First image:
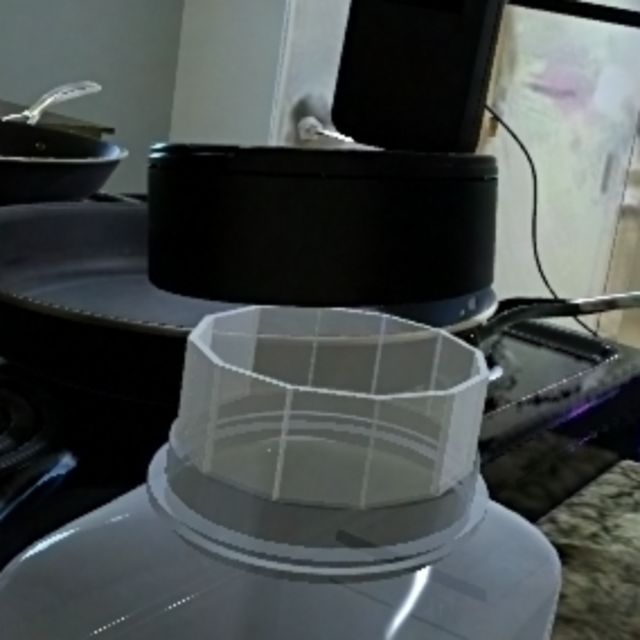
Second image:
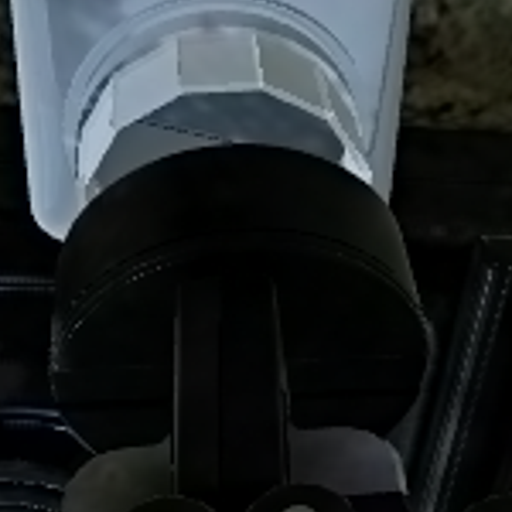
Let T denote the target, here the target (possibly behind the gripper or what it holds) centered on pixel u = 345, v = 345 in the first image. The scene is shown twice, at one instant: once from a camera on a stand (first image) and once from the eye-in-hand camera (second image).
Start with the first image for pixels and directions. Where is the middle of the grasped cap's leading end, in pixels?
(328, 278)
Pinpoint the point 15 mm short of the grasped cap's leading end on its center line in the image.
(329, 189)
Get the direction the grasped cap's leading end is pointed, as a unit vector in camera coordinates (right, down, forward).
[-0.04, 0.99, 0.12]
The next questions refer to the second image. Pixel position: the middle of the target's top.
(225, 211)
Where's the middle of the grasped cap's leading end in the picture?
(231, 274)
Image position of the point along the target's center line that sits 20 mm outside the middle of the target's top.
(233, 288)
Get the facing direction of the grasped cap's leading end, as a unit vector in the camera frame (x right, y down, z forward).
[-0.07, -0.63, 0.77]
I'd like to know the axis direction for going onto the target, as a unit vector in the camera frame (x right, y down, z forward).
[-0.06, -0.52, 0.85]
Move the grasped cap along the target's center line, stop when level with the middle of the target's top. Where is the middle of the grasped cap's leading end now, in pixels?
(226, 235)
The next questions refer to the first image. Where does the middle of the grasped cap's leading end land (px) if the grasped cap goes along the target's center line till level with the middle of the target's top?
(319, 337)
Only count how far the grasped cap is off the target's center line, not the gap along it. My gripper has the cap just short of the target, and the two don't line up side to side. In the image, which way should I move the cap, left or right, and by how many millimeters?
Right, 4.3 mm
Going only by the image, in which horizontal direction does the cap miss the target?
Leftward
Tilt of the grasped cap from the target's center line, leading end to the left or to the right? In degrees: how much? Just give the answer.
7° right
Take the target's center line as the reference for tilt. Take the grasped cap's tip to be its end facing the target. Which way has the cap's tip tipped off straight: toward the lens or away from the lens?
Toward the lens, by 4°.
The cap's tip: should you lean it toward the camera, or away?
away
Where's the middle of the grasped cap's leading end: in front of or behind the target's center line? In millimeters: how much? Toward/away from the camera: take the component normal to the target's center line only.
2.5 mm behind
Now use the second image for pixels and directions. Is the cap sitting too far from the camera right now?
Yes
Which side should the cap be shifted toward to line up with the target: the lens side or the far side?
the lens side
